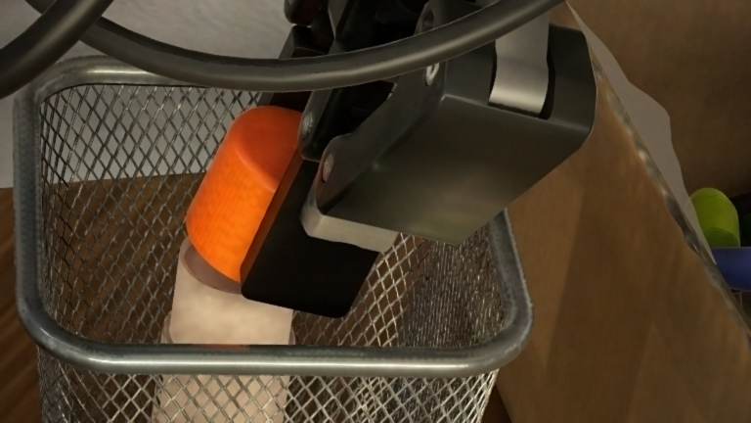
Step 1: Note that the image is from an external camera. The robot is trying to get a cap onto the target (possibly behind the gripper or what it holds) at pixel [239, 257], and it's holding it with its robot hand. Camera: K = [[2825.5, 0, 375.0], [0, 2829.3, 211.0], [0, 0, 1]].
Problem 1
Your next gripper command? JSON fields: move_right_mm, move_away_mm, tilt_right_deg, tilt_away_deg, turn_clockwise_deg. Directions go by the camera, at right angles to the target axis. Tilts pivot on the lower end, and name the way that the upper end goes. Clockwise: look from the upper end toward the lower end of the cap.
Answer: {"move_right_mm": -1.9, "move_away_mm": 1.3, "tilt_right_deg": -15, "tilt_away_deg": 4, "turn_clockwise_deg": 0}
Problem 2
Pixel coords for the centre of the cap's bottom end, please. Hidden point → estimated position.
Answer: (251, 240)
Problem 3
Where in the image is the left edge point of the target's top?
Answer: (179, 249)
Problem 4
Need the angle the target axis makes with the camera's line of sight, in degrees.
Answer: 54 deg
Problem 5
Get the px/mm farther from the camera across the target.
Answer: 3.0
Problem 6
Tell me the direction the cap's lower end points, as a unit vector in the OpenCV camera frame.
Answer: [-0.39, 0.71, 0.59]
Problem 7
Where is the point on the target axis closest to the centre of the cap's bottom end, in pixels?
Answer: (242, 235)
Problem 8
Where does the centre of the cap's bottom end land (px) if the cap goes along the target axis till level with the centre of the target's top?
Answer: (248, 262)
